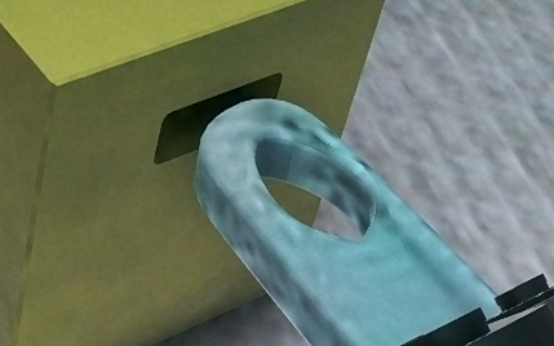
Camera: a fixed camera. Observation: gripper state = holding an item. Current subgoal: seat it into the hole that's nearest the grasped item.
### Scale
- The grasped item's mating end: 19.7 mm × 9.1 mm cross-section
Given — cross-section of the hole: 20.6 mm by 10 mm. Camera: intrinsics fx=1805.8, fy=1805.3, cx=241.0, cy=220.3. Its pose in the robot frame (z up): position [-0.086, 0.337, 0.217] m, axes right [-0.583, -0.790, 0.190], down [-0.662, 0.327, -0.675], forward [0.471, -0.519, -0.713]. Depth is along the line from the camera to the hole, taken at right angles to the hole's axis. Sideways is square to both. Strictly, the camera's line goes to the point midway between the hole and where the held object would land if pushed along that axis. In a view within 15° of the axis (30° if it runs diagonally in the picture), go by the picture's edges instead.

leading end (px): x=229, y=125
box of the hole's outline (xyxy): [152, 70, 284, 167]
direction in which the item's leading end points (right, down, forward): [-0.58, -0.66, 0.49]
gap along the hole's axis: 6.3 mm
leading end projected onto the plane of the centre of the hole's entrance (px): x=202, y=95

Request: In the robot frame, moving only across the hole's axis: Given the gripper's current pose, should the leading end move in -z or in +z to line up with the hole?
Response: -z

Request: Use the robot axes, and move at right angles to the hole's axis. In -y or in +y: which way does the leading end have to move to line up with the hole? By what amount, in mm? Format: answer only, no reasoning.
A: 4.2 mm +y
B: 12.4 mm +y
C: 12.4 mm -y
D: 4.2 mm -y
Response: D

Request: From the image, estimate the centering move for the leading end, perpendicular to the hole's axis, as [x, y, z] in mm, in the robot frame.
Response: [0.0, -4.2, -6.0]

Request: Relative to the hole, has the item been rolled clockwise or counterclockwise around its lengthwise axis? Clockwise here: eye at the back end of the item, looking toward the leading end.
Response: counterclockwise

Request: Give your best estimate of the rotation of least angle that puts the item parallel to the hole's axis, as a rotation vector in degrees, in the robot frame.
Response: [0, -1, 1]

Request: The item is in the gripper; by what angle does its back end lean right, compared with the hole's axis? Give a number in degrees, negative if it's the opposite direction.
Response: 0

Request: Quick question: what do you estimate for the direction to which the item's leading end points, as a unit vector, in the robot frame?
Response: [1.00, -0.01, -0.01]

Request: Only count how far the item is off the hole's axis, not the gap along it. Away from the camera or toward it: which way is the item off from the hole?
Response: toward

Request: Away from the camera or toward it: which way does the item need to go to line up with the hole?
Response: away
